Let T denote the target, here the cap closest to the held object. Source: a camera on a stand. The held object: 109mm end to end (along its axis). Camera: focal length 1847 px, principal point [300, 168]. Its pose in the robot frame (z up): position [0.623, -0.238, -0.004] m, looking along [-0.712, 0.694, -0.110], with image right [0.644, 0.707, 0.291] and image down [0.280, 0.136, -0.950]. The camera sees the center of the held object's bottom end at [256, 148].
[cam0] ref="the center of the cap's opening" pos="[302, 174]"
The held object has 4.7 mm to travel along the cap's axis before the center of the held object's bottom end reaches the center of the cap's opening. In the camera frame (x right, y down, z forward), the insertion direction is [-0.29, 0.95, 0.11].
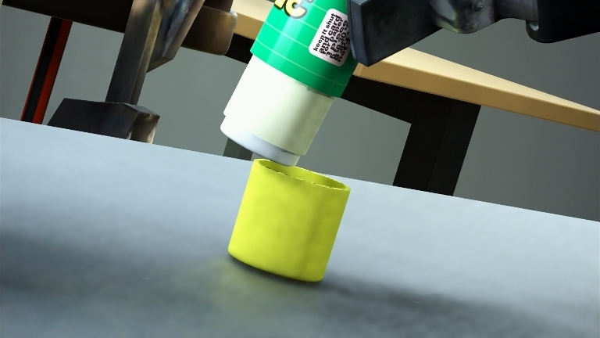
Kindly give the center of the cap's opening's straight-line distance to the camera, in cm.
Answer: 55.5 cm

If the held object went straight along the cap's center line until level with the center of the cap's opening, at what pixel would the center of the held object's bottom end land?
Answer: [252, 163]

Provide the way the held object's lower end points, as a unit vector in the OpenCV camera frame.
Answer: [-0.46, 0.88, 0.14]

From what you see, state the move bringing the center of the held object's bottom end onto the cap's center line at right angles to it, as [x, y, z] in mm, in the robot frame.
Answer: [2.3, 18.8, 0.0]

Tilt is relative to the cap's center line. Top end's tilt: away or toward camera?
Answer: toward

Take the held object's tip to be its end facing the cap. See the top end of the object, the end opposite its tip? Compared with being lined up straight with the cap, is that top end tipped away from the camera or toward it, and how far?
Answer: Toward the camera, 2 degrees.

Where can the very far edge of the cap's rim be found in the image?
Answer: [303, 169]

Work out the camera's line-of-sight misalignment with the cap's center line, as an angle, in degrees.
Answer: 84°

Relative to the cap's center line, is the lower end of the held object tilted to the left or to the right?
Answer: Left

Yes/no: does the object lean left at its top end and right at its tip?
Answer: no

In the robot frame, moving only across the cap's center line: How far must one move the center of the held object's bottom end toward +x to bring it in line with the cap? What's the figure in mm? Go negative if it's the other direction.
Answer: 2

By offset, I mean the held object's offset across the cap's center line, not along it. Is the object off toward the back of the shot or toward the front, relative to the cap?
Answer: Toward the front

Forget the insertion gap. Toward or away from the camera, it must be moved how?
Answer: Away from the camera

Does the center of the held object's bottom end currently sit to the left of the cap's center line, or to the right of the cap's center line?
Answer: Left

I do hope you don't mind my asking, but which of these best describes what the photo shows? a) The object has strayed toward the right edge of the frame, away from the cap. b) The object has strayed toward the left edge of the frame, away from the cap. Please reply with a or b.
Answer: b

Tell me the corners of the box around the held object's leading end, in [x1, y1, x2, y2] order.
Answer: [219, 128, 294, 168]

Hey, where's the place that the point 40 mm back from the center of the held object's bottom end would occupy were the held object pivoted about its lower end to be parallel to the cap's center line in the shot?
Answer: [296, 17]

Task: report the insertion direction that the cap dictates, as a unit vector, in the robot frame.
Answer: [0.00, 0.00, -1.00]

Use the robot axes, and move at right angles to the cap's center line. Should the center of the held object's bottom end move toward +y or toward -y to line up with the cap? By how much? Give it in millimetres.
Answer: +y, 19 mm
